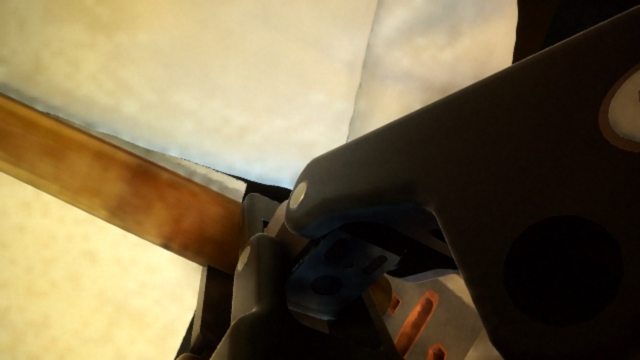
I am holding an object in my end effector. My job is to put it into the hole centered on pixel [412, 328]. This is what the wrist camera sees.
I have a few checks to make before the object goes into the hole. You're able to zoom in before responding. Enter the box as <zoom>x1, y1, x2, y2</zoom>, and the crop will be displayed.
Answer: <zoom>140, 10, 490, 360</zoom>
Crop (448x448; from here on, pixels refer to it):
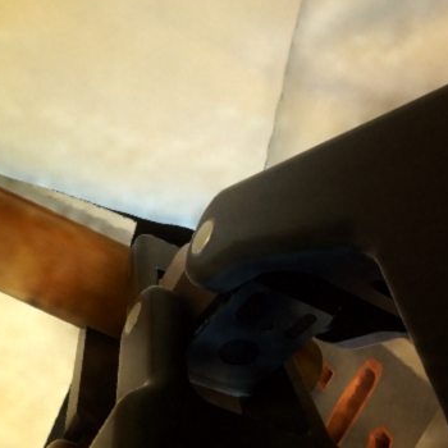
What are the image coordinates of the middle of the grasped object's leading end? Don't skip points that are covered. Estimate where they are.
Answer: (310, 381)
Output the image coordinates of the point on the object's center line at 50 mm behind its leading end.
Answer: (150, 308)
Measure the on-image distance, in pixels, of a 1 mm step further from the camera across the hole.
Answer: 2.4
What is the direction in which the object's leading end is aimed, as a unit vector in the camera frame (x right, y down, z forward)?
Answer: [0.84, 0.46, 0.27]
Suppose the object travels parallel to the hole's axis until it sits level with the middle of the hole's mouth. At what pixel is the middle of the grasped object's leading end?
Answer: (336, 393)
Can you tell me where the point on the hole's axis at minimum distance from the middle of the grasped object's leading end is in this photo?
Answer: (321, 395)
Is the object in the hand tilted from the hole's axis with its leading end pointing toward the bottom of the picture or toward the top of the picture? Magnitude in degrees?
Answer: Down, 1 degree
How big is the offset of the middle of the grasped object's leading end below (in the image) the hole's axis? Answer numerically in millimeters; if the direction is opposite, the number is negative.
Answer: -2.1
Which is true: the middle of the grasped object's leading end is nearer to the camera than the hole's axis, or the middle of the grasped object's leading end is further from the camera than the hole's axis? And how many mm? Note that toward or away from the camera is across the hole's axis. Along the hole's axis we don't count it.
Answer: Further, 6.9 mm
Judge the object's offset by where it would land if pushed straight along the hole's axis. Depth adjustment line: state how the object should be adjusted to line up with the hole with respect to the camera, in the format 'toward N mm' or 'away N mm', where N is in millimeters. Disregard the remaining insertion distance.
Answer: toward 6.9 mm
